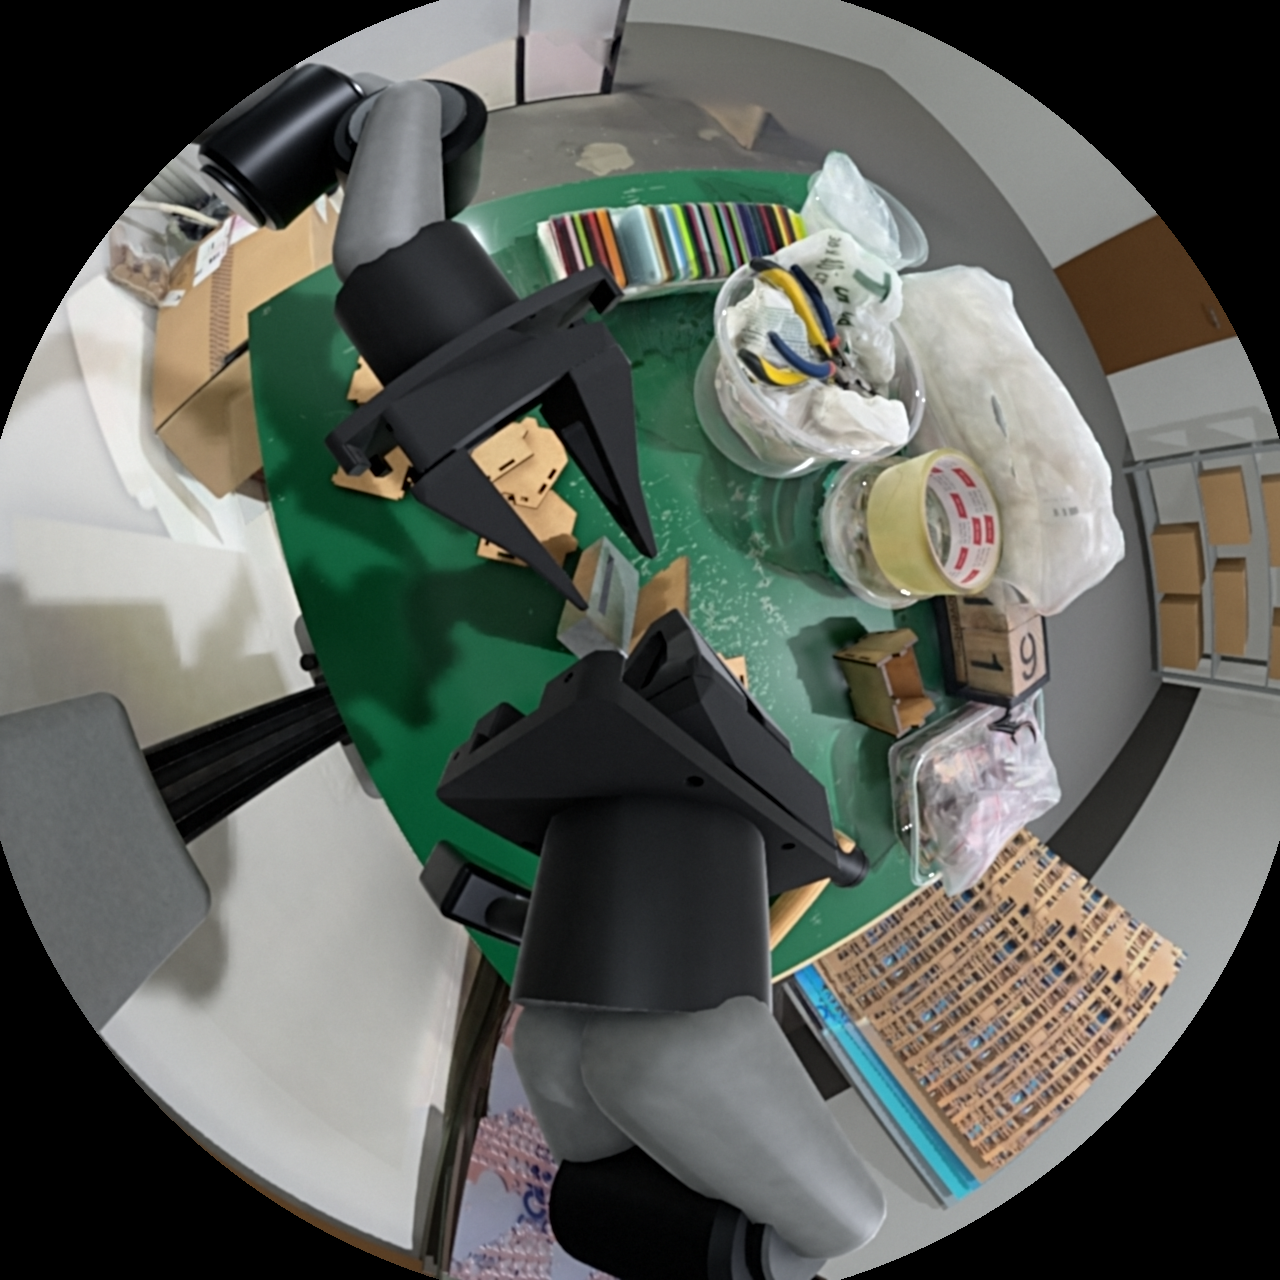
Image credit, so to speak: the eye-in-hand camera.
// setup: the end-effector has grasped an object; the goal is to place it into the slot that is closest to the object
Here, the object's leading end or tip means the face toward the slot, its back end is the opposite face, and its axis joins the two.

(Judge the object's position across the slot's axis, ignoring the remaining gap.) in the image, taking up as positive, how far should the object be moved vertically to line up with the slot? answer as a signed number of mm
+24.2 mm
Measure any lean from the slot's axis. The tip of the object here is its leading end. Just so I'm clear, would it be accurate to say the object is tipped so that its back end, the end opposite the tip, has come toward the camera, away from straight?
Yes
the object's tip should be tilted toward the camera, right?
yes
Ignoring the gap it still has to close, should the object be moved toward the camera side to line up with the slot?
No
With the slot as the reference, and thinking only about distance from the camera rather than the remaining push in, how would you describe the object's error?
Closer to the camera than the target
